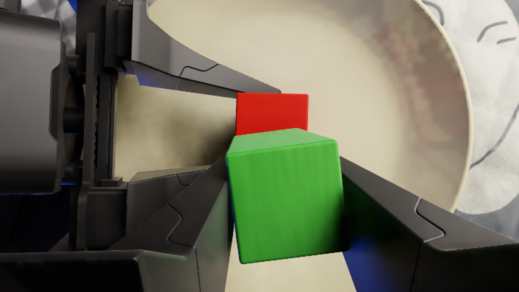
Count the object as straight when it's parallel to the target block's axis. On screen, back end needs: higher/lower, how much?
Higher, 5°

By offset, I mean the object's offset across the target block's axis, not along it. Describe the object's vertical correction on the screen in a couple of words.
Move it up

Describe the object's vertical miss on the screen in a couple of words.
Too far down

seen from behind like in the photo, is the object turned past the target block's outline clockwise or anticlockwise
anticlockwise

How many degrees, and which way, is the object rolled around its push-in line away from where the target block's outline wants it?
9° counterclockwise.

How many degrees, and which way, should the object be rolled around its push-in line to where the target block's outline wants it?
9° clockwise.

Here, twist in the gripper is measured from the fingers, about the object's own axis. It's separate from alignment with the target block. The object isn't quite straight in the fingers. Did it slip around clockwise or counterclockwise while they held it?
It slipped around counterclockwise, 6 degrees.

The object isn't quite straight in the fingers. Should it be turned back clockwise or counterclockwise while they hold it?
It should be turned back clockwise, 6 degrees.

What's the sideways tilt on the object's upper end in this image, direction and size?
Right, 6°

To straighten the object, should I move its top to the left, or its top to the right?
Top to the left
